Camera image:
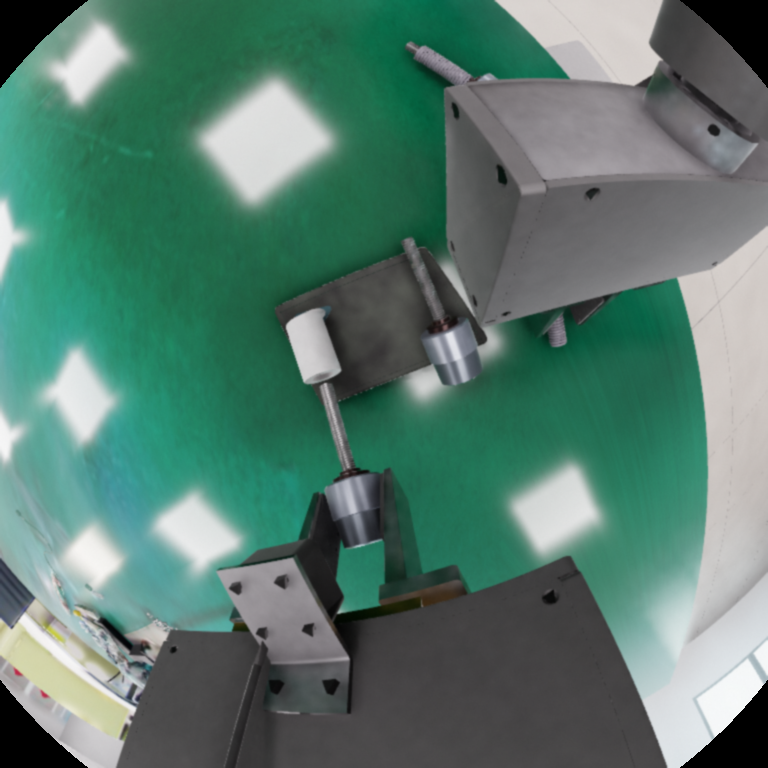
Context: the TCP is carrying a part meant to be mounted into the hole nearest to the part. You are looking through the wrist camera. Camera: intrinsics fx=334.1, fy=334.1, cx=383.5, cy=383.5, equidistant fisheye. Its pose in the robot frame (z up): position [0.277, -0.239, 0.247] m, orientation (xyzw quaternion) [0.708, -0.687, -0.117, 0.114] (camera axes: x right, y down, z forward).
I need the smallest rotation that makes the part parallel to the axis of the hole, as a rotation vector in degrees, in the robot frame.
[6, -14, 0]
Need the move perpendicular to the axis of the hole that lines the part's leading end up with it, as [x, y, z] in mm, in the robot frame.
[0.0, 0.0, 0.0]
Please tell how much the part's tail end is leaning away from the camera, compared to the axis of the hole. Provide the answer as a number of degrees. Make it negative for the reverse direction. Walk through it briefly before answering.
If it were straight, the part would be seen about 79° from end-on
It's seen about 65° from end-on
Its tail end leans 79 - 65 = 14° toward the camera, so its leading end points away from the camera
Final answer: -14
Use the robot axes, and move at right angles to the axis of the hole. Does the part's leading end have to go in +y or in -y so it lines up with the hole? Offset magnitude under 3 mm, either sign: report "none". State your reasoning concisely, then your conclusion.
Move right ≈ 0.0 mm, along [0.29, -0.92, -0.27]
Move away from the camera ≈ 0.0 mm, along [-0.50, 0.10, -0.86]
y: 0.0 × -0.92 + 0.0 × 0.1 = 0.0 mm
Final answer: none
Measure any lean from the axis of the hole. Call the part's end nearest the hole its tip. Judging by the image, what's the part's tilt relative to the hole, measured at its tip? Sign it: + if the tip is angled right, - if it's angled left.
5°
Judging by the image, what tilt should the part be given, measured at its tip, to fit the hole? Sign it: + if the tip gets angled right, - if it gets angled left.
-5°
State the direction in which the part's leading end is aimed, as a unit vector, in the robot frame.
[0.69, 0.33, -0.65]
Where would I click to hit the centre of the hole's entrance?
(322, 376)
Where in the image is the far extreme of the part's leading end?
(327, 388)
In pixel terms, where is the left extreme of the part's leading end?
(319, 387)
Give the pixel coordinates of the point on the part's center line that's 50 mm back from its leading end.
(348, 466)
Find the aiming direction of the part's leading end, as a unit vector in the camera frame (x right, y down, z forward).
[-0.30, -0.87, 0.39]
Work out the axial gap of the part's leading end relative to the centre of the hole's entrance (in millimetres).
6.1 mm
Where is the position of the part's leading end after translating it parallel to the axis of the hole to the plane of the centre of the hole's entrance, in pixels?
(322, 376)
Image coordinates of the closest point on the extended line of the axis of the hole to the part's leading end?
(326, 386)
